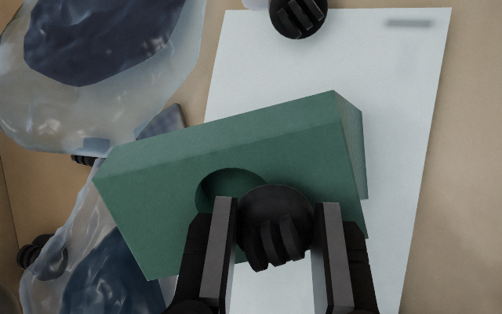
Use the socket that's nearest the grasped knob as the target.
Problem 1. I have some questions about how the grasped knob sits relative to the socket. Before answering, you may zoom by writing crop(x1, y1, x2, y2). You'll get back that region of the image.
crop(130, 74, 370, 314)
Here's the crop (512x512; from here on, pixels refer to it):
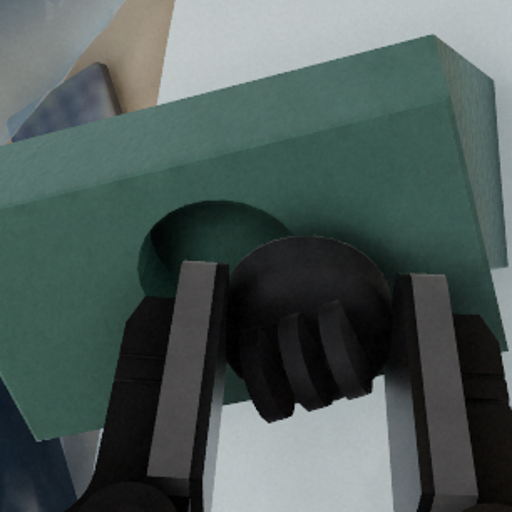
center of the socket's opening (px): (222, 273)
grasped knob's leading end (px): (306, 303)
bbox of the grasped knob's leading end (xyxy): [222, 233, 391, 368]
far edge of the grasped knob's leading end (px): (298, 368)
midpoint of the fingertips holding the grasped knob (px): (309, 342)
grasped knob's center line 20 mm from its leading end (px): (306, 390)
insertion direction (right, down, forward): [0.06, -0.49, 0.87]
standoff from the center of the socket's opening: 4 mm
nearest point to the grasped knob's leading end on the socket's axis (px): (220, 288)
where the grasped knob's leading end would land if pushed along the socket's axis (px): (306, 288)
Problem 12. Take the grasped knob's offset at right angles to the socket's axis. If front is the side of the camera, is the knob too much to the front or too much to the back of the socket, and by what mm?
Too much to the back, 1 mm.
